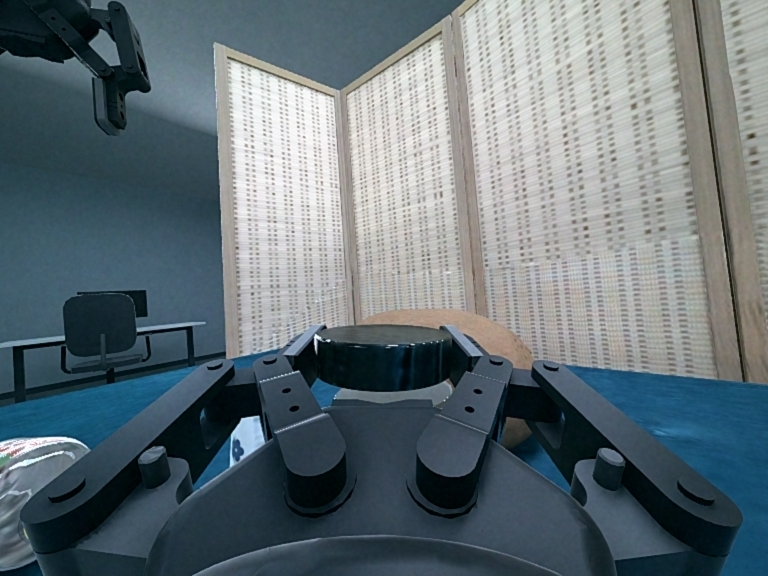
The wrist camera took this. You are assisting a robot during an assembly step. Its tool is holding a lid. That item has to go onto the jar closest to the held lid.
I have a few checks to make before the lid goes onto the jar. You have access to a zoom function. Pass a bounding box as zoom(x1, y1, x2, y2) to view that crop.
zoom(250, 220, 510, 480)
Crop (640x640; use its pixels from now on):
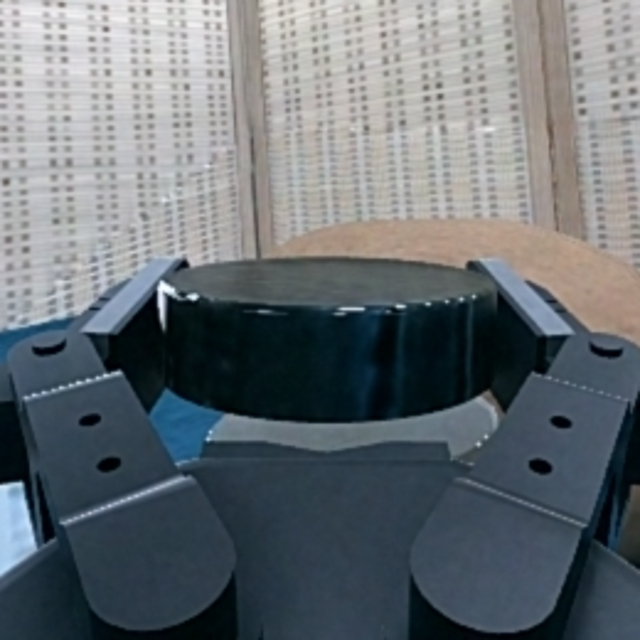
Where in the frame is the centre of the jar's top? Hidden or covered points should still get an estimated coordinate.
[351, 417]
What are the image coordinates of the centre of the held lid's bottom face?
[327, 363]
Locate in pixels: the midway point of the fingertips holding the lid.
[327, 296]
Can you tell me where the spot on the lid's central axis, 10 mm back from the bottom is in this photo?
[327, 312]
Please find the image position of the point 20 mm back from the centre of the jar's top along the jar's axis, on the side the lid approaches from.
[342, 317]
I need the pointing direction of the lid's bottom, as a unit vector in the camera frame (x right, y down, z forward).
[-0.01, 1.00, -0.01]
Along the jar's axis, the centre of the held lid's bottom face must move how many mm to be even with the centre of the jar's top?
11.8 mm
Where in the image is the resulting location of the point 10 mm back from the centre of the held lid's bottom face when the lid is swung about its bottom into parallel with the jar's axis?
[322, 312]
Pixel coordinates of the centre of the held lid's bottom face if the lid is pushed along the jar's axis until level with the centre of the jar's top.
[332, 424]
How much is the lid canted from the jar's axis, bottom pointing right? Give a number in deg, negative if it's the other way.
-5
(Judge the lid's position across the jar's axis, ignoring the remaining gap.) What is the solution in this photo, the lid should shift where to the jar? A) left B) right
B
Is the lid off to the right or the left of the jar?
It's off to the left.
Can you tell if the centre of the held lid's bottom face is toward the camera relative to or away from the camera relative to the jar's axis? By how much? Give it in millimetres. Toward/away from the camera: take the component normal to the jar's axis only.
2.9 mm toward
